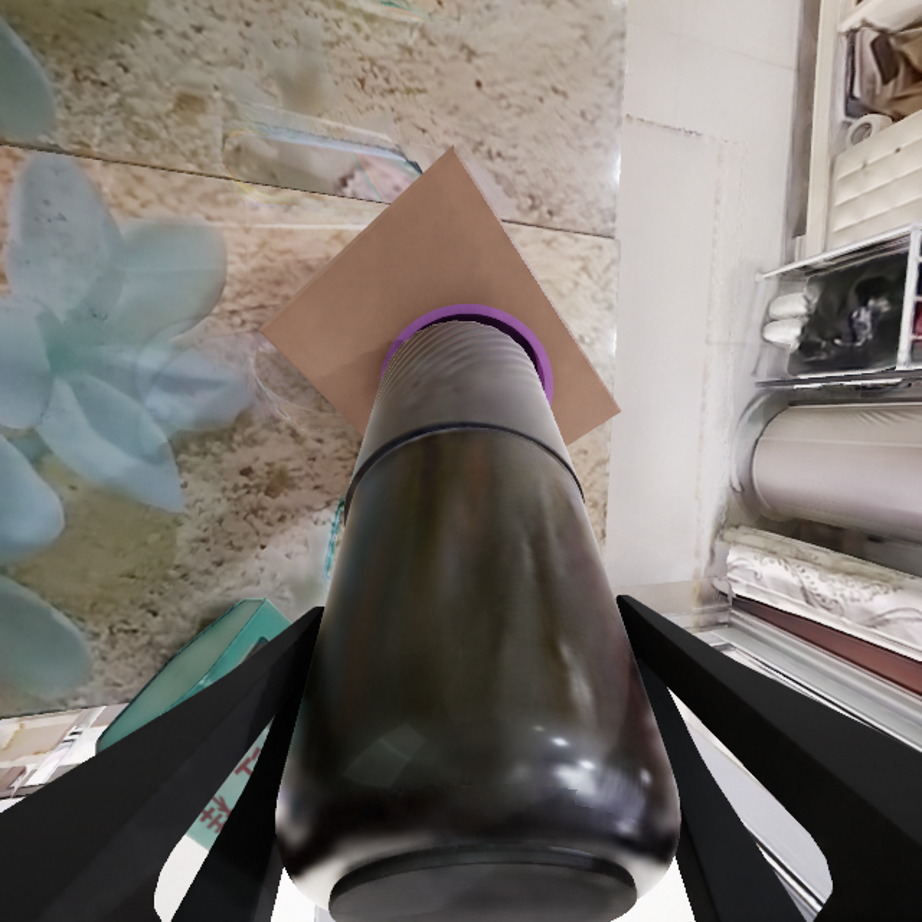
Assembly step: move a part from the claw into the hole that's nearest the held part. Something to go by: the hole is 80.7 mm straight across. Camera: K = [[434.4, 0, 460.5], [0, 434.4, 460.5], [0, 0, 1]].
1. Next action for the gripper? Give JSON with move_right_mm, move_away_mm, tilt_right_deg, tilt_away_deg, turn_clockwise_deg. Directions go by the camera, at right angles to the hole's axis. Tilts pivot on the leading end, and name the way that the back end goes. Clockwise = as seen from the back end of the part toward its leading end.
{"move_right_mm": 3.5, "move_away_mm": 0.0, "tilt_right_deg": 0, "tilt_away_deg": -4, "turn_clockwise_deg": 0}

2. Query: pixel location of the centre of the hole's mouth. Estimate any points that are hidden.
[466, 394]

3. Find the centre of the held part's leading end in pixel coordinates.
[460, 400]

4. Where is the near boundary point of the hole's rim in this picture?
[462, 313]

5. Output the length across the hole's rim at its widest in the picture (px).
157

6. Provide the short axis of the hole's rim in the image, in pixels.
148

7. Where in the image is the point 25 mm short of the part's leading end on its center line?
[460, 424]

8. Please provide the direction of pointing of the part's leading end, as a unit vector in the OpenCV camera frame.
[-0.02, -0.55, 0.84]

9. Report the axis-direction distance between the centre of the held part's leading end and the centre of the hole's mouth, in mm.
8

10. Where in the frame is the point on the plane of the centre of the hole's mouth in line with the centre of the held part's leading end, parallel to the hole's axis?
[459, 395]
